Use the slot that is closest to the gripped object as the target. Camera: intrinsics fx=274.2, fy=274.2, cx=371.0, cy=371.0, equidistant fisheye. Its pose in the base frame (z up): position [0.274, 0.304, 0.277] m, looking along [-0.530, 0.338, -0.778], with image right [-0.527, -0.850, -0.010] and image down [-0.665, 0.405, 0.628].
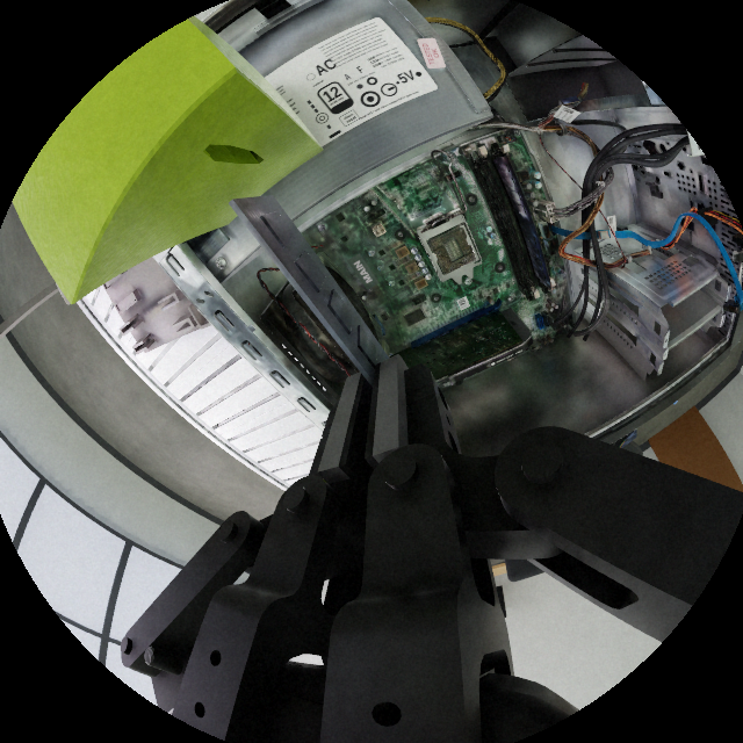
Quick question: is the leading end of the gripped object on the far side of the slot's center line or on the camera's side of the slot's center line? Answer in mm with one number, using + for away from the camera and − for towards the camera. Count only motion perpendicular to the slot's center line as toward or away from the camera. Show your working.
Leading end at (254, 198), slot at (239, 156)
Gap along the axis ≈ 8.4 mm
Pushed straight in, it lands at (236, 174)
Its miss has a component of 12.9 px away from the camera
Scale that way ≈ 1.25 px/mm
Offset = 12.9 / 1.25 = 10.3 mm
Answer: 10.3
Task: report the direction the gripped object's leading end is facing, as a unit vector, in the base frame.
[1.00, -0.02, 0.00]
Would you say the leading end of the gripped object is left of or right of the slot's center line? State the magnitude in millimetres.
Left, 3.1 mm
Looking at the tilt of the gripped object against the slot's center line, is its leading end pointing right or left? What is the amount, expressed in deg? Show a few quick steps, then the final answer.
Leading end at (254, 198)
50 mm back along its center line: (360, 341)
If it were straight, that would be at (362, 340)
The difference has a component of 2.0 px left
At about 3.4 px/mm, that's 2.0 / 3.4 = 0.6 mm
Its back end leans asin(0.6 / 50) = 1° that way, so its leading end points right
Answer: Right, 1°
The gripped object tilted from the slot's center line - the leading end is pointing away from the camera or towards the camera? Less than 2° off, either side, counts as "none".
none
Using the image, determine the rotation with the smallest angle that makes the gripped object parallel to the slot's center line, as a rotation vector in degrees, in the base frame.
[0, 0, 1]
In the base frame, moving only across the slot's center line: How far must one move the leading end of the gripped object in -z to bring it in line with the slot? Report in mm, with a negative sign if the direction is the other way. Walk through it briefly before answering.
Move right ≈ 3.1 mm, along [-0.01, -0.94, -0.33]
Move away from the camera ≈ -10.3 mm, along [0.00, 0.33, -0.94]
z: 3.1 × -0.33 + -10.3 × -0.94 = 8.7 mm
Answer: -8.7
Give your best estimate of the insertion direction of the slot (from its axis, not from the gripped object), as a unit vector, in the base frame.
[1.00, -0.01, 0.00]
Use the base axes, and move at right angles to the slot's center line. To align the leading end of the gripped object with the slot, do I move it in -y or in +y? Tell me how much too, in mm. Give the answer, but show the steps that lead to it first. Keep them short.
Move right ≈ 3.1 mm, along [-0.01, -0.94, -0.33]
Move away from the camera ≈ -10.3 mm, along [0.00, 0.33, -0.94]
y: 3.1 × -0.94 + -10.3 × 0.33 = -6.3 mm
Answer: -y, 6.3 mm
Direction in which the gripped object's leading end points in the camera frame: [-0.51, -0.67, -0.54]
